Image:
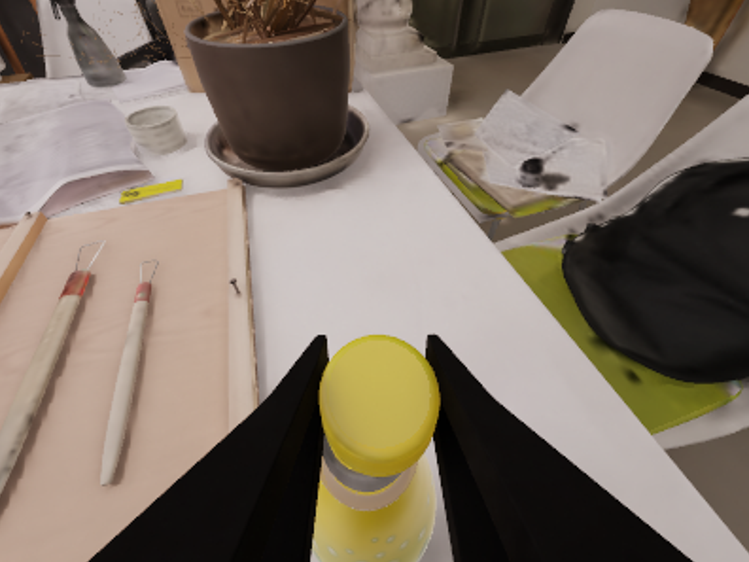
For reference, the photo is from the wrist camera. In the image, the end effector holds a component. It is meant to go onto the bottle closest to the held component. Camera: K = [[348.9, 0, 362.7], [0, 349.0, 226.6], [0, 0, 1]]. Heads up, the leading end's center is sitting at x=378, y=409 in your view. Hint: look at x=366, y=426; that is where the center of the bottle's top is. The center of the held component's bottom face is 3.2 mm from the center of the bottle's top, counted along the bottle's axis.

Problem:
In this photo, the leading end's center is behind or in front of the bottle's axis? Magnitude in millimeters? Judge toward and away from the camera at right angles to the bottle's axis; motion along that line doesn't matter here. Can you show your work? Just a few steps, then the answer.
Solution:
Leading end at x=378, y=409, bottle at x=366, y=426
Gap along the axis ≈ 3.2 mm
Pushed straight on, it lands at x=378, y=413
Its miss has a component of 13.3 px away from the viewer
Scale that way ≈ 3.84 px/mm
Offset = 13.3 / 3.84 = 3.5 mm
So: behind, 3.5 mm
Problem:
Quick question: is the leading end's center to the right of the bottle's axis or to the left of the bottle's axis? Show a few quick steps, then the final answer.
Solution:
Leading end at x=378, y=409, bottle at x=366, y=426
Gap along the axis ≈ 3.2 mm
Pushed straight on, it lands at x=378, y=413
Its miss has a component of 11.7 px to the right
Scale that way ≈ 3.53 px/mm
Offset = 11.7 / 3.53 = 3.3 mm
So: right
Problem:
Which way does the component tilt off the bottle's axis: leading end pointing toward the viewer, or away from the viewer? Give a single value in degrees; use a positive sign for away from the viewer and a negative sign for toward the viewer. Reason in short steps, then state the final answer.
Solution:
If it were straight, the component would be seen about 19° from end-on
It's seen about 15° from end-on
Its top leans 19 - 15 = 4° toward the viewer, so its leading end points away from the viewer
So: 4
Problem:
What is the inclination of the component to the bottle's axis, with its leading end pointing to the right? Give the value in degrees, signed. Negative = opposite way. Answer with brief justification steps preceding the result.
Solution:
Leading end at x=378, y=409
10 mm back along its center line: x=378, y=398
If it were straight, that would be at x=379, y=395
The difference has a component of 0.2 px to the left
At about 3.84 px/mm, that's 0.2 / 3.84 = 0.1 mm
Its top leans asin(0.1 / 10) = 1° that way, so its leading end points to the right
So: 1
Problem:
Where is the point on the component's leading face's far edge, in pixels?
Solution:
x=378, y=355
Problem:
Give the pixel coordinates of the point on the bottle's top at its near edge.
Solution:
x=364, y=482
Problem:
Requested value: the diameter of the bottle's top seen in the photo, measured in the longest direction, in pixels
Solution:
102 px
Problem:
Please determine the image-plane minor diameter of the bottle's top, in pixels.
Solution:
91 px
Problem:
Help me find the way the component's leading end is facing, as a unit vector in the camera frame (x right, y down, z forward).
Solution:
[0.02, 0.67, 0.74]
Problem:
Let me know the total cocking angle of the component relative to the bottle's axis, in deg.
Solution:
4°
